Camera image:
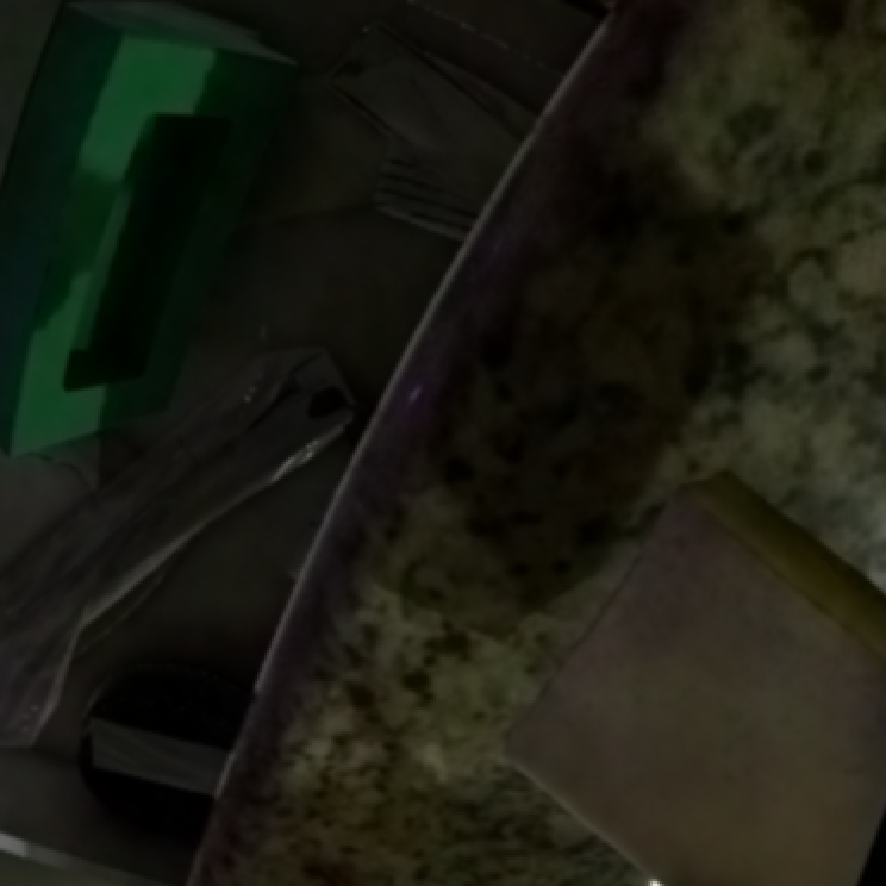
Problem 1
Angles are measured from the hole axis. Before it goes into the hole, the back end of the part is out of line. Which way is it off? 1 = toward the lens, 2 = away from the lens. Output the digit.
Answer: 1

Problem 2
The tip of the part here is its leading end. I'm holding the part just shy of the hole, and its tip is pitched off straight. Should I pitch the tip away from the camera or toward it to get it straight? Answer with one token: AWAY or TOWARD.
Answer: TOWARD

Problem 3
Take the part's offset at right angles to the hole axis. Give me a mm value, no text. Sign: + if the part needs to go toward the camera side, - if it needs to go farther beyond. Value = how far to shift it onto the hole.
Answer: -5

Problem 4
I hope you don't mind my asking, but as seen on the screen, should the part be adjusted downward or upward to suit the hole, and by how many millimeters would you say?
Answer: Downward, 2 mm

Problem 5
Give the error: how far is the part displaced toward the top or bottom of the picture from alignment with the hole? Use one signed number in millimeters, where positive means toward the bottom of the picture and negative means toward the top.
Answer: -2 mm
